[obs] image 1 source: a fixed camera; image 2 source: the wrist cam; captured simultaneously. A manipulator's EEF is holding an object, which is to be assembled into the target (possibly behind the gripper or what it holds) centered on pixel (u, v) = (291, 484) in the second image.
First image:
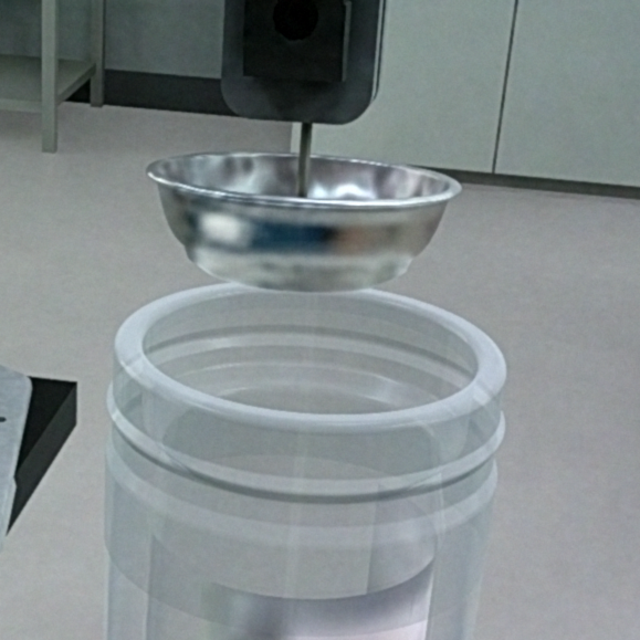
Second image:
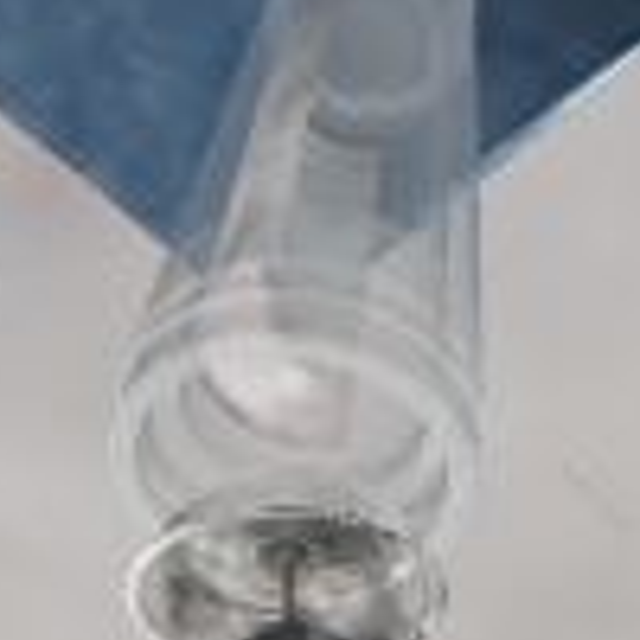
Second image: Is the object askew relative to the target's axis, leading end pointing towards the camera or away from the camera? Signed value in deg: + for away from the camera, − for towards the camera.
-3.5

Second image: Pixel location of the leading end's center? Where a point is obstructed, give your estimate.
(288, 526)

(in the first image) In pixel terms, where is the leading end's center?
(295, 272)

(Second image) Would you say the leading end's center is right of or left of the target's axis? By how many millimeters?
Right, 0.5 mm

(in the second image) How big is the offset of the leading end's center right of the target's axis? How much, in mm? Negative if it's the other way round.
0.5

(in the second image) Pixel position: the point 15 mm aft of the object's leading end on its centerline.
(288, 607)

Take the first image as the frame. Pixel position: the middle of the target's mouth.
(309, 343)

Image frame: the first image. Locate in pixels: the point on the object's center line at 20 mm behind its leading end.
(305, 139)

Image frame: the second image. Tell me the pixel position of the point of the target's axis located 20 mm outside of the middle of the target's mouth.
(277, 578)

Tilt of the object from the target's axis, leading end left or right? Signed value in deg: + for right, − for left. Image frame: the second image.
-6.5

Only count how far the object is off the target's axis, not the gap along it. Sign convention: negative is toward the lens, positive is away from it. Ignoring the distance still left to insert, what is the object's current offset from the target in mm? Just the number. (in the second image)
-3.3

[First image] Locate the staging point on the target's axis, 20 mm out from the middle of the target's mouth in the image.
(320, 220)

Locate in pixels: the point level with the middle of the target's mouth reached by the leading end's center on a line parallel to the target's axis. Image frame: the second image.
(296, 471)

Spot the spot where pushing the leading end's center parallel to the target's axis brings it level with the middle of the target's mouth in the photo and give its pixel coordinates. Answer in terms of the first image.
(290, 345)
